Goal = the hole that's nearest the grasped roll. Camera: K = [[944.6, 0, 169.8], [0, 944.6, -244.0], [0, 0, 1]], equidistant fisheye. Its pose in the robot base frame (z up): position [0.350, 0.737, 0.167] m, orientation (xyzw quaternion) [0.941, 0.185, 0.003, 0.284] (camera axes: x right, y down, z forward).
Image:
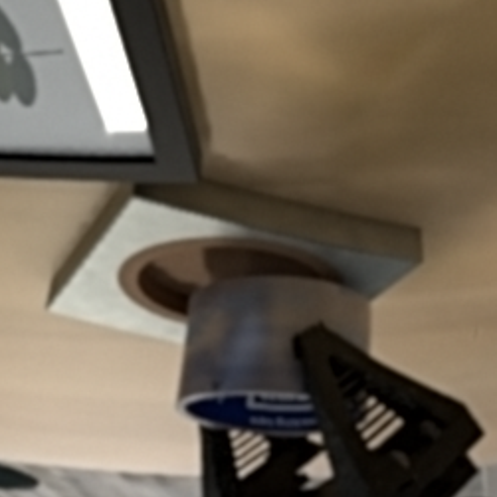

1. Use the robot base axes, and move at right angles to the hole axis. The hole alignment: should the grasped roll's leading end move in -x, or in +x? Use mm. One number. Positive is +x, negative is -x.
-26.1
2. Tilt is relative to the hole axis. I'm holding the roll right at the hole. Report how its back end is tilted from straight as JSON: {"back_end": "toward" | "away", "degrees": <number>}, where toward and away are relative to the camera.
{"back_end": "away", "degrees": 4}
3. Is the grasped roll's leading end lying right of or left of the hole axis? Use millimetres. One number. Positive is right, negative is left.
23.2
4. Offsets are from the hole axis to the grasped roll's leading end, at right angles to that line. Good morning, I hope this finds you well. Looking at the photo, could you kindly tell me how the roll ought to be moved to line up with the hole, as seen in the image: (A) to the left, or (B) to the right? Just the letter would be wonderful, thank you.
A
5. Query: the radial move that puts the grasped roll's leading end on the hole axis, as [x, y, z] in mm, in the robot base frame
[-26.1, 1.8, 0.0]
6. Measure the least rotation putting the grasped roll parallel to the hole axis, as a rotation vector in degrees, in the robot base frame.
[-5, 0, 0]
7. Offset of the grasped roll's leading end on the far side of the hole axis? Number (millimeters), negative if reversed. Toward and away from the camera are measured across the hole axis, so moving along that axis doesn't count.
12.0
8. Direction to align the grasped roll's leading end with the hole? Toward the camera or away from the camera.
toward
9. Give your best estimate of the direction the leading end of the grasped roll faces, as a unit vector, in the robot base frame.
[0.00, 0.08, -1.00]
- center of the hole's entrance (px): (230,288)
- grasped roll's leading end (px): (280,309)
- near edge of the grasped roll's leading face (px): (284,276)
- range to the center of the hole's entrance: 44.8 cm
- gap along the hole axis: 4.5 mm
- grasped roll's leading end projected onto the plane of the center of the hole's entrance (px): (281,300)
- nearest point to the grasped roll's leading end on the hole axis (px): (230,296)
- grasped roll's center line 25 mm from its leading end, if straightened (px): (278,357)
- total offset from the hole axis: 26.1 mm
